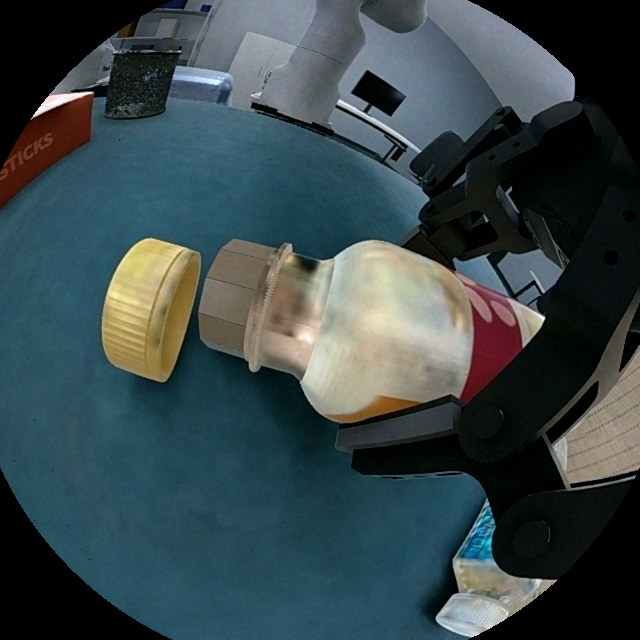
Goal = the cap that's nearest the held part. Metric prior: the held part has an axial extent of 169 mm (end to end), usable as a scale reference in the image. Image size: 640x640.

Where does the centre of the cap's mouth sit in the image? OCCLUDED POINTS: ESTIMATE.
[180, 317]
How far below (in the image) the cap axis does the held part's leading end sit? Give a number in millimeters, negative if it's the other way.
-11
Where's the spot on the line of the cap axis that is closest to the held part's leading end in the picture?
[214, 327]
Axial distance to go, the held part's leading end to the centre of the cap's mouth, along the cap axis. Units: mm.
11 mm
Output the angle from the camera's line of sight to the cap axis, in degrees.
80
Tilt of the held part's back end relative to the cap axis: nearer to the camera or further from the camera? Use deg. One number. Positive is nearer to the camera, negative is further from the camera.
17
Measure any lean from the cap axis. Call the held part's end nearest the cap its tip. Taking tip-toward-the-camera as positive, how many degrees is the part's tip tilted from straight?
-17 degrees
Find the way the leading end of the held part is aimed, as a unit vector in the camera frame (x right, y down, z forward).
[-0.96, -0.26, -0.08]
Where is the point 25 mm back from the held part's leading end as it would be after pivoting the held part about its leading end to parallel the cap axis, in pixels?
[298, 315]
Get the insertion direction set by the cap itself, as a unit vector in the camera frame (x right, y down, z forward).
[-0.89, -0.27, -0.37]
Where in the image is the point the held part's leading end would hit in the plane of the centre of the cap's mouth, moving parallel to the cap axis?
[191, 283]
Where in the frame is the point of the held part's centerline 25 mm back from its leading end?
[301, 314]
